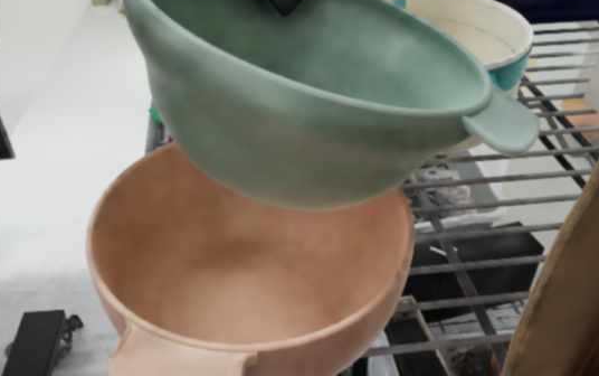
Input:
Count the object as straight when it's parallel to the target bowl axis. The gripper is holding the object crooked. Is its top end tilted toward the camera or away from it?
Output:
away

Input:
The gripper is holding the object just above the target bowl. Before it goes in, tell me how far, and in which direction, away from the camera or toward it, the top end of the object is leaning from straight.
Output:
3 degrees, away from the camera

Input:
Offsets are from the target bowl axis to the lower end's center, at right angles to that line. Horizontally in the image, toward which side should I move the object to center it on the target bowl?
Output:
The left.

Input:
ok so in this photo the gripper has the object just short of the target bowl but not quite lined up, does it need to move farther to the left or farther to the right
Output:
farther to the left

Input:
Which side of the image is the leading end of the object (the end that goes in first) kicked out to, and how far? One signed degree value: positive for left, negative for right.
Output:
17°

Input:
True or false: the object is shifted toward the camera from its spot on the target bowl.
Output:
False
